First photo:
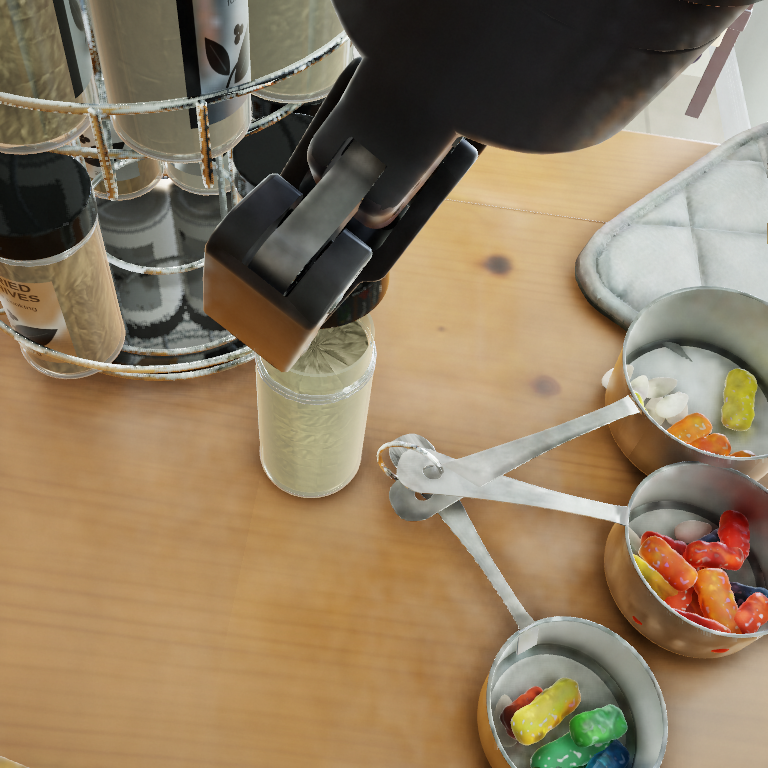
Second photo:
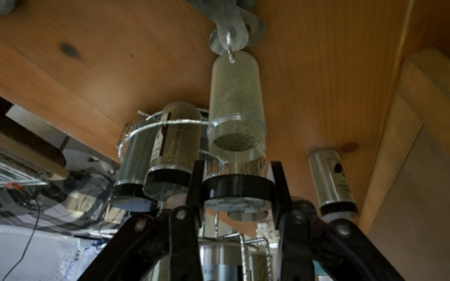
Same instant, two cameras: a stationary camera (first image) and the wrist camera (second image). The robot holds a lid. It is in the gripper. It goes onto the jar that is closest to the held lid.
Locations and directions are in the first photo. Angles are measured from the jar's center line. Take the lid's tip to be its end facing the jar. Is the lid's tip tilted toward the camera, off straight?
Yes.
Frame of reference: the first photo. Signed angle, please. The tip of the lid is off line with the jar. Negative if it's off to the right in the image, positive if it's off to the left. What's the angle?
-5°
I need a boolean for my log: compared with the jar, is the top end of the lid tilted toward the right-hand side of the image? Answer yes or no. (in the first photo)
no
